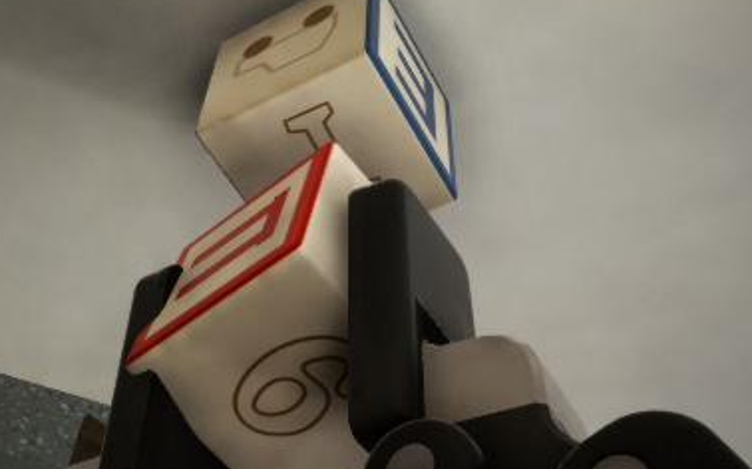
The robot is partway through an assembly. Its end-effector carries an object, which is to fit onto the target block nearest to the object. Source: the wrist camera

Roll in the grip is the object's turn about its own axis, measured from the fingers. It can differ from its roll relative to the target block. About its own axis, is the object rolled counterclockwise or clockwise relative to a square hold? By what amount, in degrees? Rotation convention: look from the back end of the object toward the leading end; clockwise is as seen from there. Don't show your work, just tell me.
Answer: Counterclockwise, 13.1 degrees
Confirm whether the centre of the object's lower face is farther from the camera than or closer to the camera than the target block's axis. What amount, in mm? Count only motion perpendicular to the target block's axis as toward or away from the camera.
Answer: Farther, 9 mm
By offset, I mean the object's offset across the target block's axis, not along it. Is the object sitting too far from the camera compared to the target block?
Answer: Yes
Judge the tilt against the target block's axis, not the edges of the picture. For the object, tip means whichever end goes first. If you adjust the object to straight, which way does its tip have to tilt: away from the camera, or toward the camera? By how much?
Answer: Toward the camera, 8.3 degrees
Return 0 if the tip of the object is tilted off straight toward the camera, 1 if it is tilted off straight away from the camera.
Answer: 1
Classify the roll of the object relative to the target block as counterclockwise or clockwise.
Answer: Counterclockwise
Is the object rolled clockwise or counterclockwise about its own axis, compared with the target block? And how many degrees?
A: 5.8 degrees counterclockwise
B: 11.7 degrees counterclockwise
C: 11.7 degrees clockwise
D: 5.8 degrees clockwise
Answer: B
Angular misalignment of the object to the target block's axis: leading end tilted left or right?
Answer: Right
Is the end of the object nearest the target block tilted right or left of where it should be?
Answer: right
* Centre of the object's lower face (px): (321,267)
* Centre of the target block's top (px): (327,168)
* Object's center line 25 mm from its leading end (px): (294,369)
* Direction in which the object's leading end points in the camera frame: [0.18, -0.47, 0.86]
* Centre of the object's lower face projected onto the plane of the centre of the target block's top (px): (325,215)
